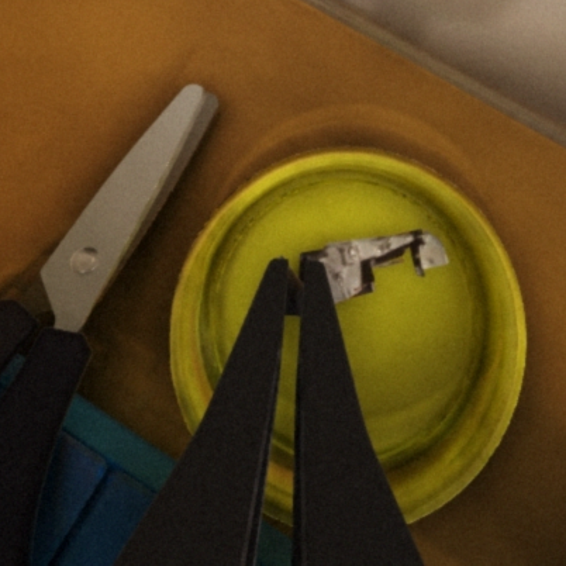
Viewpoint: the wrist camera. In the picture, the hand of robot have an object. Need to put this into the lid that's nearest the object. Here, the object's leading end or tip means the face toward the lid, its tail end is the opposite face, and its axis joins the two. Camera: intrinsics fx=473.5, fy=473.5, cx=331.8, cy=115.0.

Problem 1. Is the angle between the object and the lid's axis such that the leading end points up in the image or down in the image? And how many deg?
Can't tell exactly from this view: probably between 29 degrees up and 20 degrees down. I'd look again from closer, or from another side.
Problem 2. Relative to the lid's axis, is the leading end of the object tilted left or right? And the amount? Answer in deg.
Unclear from this view: somewhere between 17 degrees left and 31 degrees right. A closer look or another angle would help.
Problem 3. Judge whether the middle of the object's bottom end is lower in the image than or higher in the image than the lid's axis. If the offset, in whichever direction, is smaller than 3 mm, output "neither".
Higher
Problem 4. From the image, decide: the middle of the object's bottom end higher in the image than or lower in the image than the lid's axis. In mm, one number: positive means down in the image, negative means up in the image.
-8.5
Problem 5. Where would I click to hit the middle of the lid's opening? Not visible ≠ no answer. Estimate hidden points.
[352, 321]
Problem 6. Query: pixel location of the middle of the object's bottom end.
[287, 278]
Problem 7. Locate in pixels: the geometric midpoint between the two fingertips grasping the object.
[296, 274]
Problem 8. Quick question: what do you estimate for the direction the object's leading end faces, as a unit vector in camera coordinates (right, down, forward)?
[-0.07, 0.27, 0.96]
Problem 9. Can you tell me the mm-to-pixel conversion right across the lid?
4.8
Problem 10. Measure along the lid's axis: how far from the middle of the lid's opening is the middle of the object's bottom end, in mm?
Can't tell exactly from nearly end-on: probably 0 to 8 mm. A side view would settle it.
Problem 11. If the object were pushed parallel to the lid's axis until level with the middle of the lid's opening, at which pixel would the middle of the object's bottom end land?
[287, 278]
